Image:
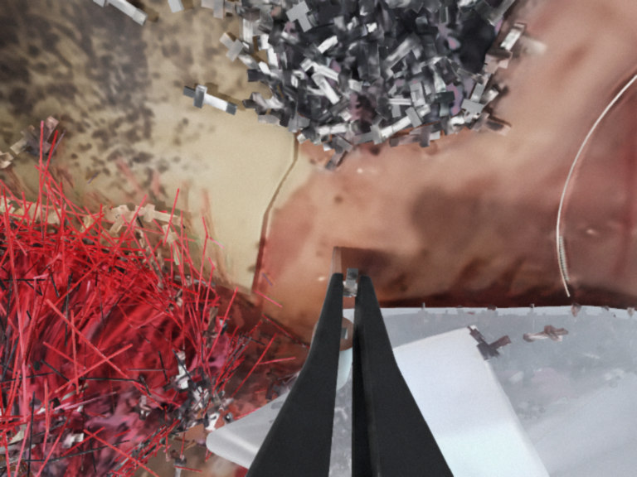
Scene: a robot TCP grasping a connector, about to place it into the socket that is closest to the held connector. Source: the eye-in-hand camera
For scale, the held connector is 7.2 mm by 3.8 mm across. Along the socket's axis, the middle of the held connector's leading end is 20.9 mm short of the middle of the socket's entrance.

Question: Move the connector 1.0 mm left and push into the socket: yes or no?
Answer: No. Tilt the connector's rear end 24° away from the camera, pivoting on its leading end. Then make that move, and guide it straight in.

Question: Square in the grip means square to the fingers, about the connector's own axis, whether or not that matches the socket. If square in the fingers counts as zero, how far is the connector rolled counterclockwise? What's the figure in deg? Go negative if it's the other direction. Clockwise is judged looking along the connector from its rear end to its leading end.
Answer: -1
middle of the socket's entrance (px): (336, 332)
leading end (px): (347, 295)
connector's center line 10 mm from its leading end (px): (349, 284)
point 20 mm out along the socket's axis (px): (344, 296)
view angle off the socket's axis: 40°
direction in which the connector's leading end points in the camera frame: [-0.03, 0.49, 0.87]
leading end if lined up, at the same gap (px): (344, 294)
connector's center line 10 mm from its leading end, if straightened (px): (351, 274)
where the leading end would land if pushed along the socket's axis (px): (338, 333)
